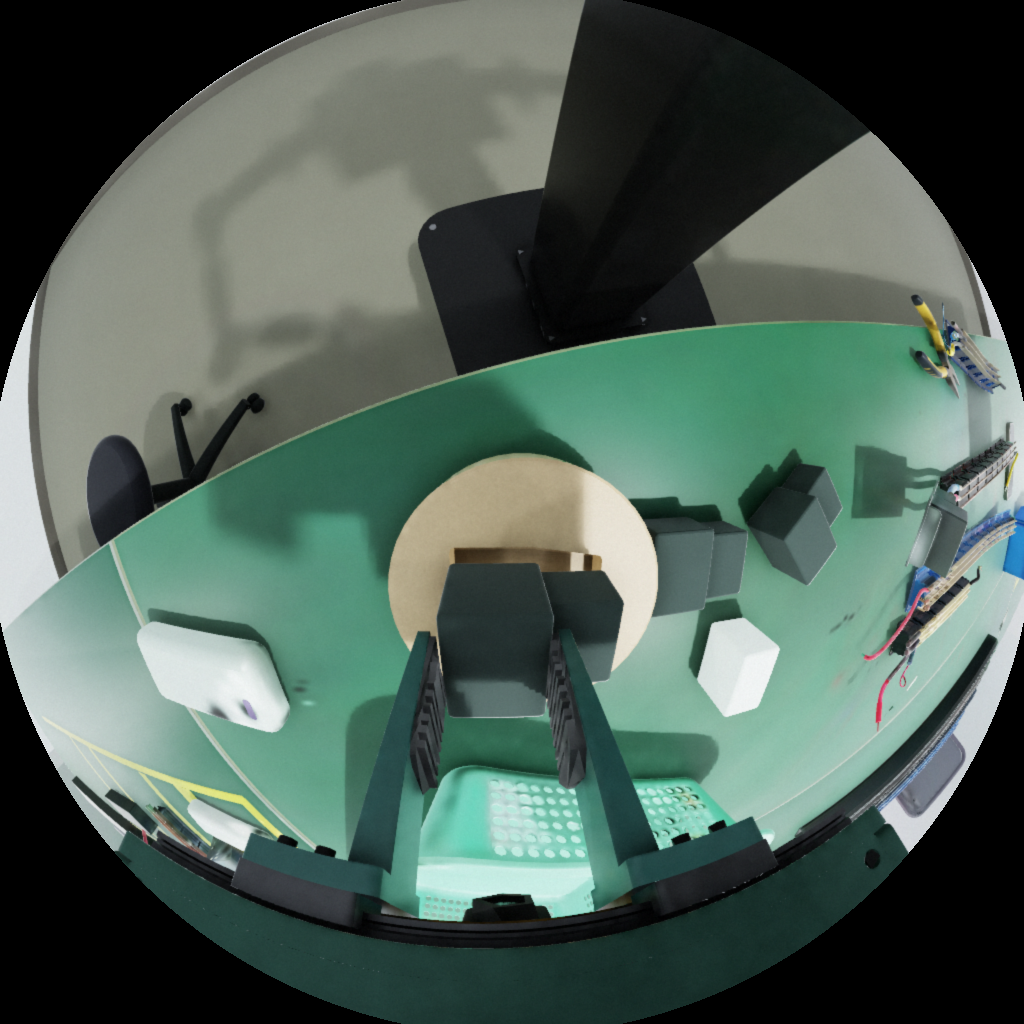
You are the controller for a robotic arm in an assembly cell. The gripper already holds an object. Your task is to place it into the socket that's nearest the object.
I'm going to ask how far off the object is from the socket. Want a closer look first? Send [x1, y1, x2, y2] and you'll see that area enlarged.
[340, 480, 660, 800]
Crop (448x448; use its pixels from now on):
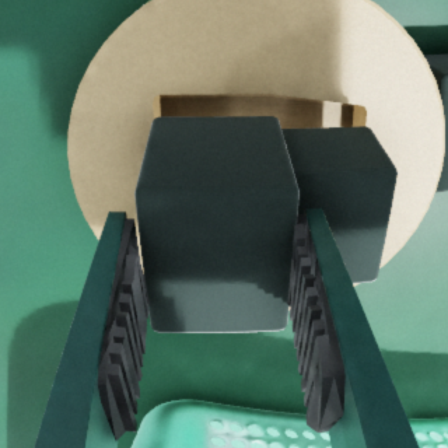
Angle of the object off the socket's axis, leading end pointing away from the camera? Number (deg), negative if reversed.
-5
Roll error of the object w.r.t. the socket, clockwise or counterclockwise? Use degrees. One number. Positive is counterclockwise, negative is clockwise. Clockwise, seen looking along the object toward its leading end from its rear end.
-1
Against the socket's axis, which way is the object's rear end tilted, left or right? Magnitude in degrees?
0°
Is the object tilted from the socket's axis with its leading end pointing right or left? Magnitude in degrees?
0°
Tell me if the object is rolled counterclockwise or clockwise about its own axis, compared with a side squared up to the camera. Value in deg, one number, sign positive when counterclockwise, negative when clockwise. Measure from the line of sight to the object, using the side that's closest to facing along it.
-10
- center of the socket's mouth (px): (261, 168)
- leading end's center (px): (262, 184)
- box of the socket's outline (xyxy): [153, 94, 366, 235]
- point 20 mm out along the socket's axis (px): (266, 199)
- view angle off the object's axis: 33°
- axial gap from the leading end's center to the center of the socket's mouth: 11 mm
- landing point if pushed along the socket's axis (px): (259, 168)
